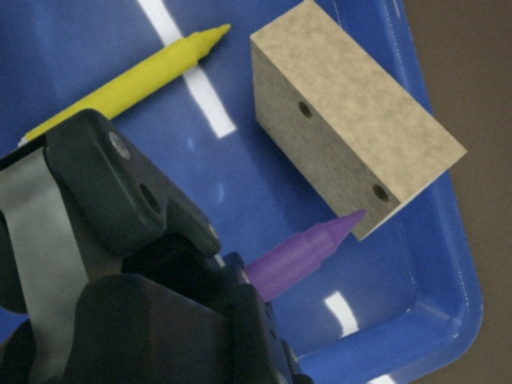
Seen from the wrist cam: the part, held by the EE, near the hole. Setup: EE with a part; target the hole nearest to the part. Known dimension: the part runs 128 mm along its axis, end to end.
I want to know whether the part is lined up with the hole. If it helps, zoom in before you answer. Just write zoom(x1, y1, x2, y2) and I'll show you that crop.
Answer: zoom(310, 160, 410, 260)
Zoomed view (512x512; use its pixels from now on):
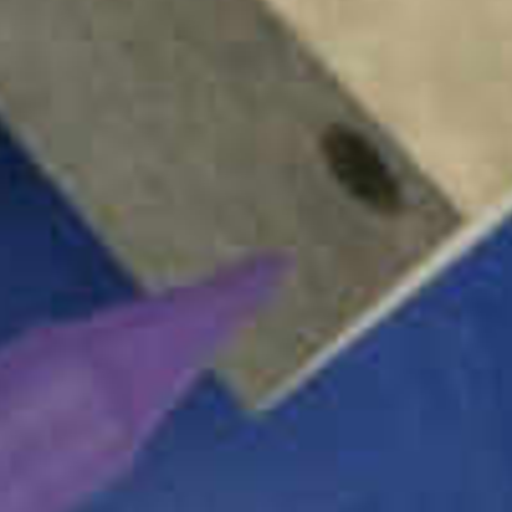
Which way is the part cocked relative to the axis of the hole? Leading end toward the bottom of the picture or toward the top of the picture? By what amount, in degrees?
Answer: 4° down
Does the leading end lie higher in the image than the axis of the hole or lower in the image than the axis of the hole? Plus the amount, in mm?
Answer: 1.7 mm lower
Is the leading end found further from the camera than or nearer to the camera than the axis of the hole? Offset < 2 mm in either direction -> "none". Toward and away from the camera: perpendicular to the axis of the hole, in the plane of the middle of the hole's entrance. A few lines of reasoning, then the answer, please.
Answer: Leading end at (287, 257), hole at (360, 171)
Gap along the axis ≈ 5.5 mm
Pushed straight in, it lands at (340, 216)
Its miss has a component of 45.1 px further from the camera
Scale that way ≈ 5.15 px/mm
Offset = 45.1 / 5.15 = 8.8 mm
Answer: further
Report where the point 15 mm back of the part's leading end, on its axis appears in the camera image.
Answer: (130, 362)
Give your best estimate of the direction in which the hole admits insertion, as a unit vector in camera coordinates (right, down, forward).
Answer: [0.80, -0.58, 0.16]
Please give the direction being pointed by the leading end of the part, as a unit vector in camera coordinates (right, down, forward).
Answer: [0.84, -0.53, 0.14]
